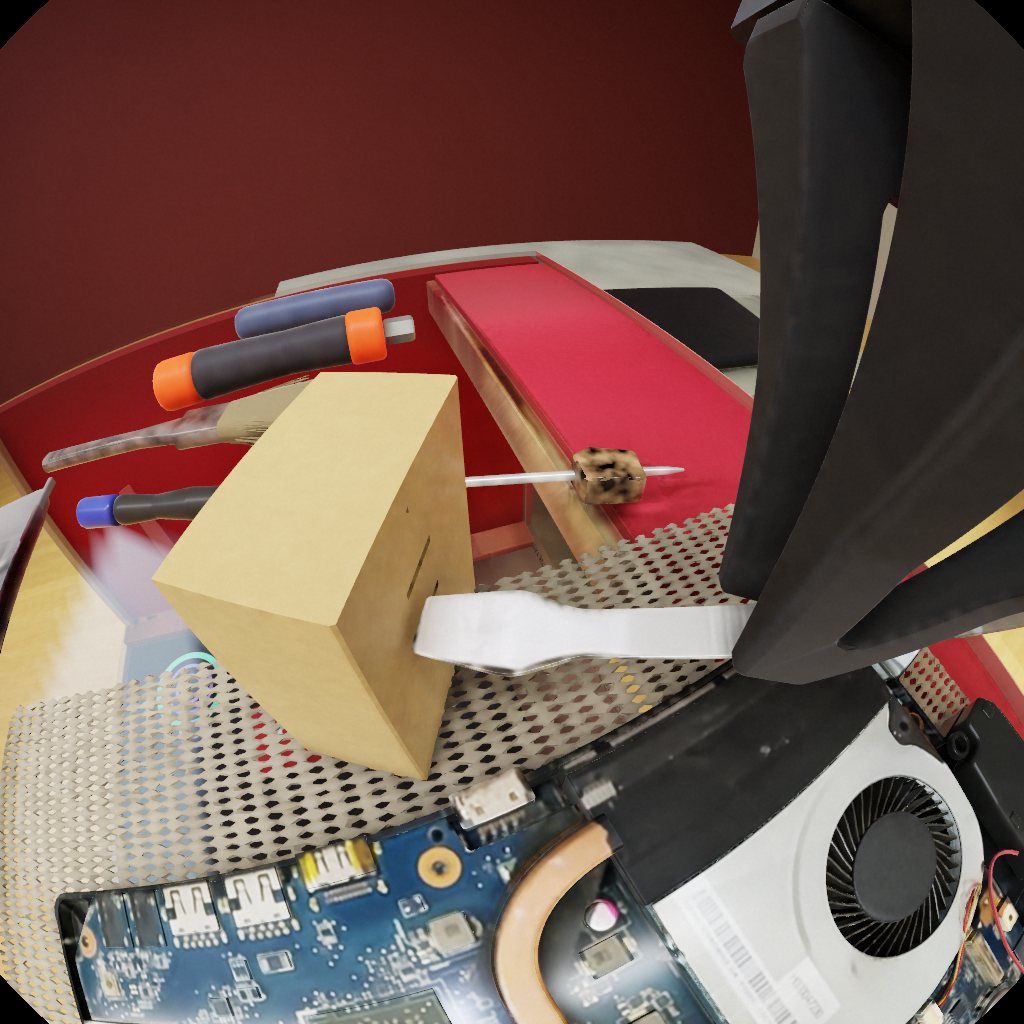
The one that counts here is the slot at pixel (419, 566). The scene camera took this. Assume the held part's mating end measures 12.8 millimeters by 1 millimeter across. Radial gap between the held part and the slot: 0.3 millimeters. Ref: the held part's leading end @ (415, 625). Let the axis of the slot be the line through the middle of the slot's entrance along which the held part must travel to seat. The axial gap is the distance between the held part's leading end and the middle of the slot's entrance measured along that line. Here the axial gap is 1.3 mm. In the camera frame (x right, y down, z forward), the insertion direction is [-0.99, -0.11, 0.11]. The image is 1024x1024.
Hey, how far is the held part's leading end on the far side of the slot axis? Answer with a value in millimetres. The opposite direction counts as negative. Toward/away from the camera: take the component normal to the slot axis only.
-2
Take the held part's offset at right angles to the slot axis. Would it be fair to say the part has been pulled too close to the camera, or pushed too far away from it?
pulled
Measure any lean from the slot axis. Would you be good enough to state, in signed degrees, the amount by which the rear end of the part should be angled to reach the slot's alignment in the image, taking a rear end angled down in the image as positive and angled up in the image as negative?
+5.7°
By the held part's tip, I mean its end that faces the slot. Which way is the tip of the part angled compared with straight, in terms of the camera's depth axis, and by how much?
Away from the camera, 4.9°
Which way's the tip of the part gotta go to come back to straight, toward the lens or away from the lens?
Toward
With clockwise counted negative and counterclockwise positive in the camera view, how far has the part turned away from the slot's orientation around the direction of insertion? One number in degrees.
+13.6°
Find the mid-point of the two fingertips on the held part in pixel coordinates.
(756, 631)
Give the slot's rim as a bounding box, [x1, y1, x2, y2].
[406, 534, 430, 600]
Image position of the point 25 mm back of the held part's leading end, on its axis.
(571, 631)
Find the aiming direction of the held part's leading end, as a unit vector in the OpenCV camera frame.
[-0.98, 0.01, 0.18]
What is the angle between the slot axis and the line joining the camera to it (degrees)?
73.1
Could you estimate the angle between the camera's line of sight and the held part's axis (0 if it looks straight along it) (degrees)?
68.5
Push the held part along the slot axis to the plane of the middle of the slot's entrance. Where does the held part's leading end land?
(407, 623)
